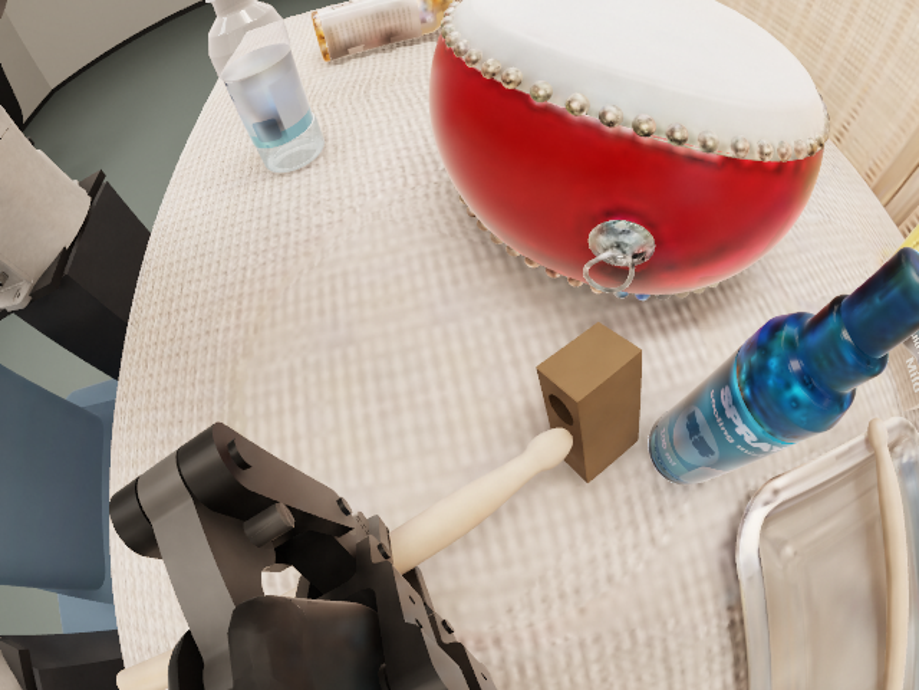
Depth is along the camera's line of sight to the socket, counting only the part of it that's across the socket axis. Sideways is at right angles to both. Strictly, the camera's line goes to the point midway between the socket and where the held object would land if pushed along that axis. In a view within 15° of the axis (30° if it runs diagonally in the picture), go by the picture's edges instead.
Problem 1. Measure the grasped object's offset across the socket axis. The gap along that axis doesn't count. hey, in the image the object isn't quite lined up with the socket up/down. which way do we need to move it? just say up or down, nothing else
up
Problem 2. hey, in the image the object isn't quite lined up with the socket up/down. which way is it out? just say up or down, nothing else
down
